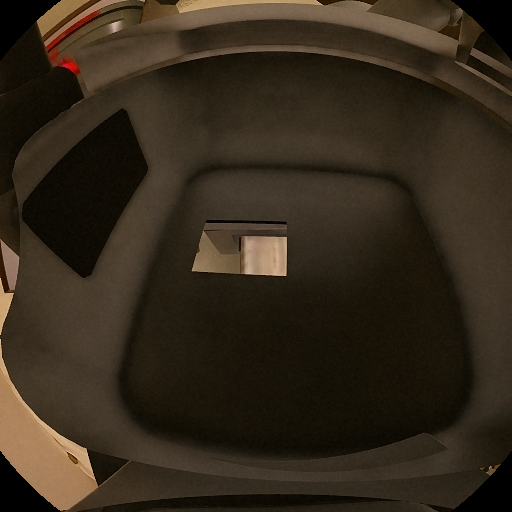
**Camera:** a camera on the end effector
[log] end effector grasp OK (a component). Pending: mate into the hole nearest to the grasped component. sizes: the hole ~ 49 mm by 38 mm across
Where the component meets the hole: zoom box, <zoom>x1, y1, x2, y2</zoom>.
<zoom>210, 160, 360, 310</zoom>
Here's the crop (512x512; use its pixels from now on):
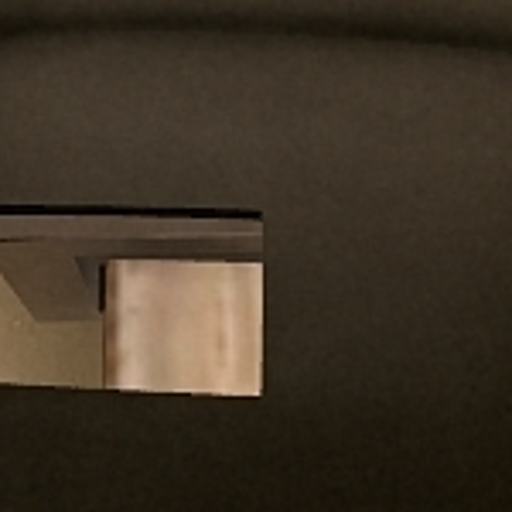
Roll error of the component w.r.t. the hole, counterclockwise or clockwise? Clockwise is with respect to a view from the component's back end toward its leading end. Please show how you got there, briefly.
Across its leading end, its midline runs from [105, 290] to [319, 294]
Matched to the hole, that would run from [106, 295] to [322, 289]
So it's rolled about 8° clockwise
So: Clockwise
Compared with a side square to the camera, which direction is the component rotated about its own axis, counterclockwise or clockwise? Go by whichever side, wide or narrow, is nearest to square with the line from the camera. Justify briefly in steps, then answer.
Across its leading end, its midline runs from [105, 290] to [319, 294]
Square to the camera, that would run from [106, 296] to [323, 288]
So it's rolled about 10° clockwise
So: Clockwise
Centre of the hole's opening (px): [199, 285]
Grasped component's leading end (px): [214, 292]
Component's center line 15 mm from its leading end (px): [217, 361]
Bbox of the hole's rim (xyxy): [72, 251, 325, 312]
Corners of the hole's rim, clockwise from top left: [72, 255], [325, 251], [300, 310], [97, 312]
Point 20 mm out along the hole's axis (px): [200, 375]
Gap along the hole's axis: 2.7 mm
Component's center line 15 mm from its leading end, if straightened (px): [216, 361]
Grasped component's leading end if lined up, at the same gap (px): [199, 297]
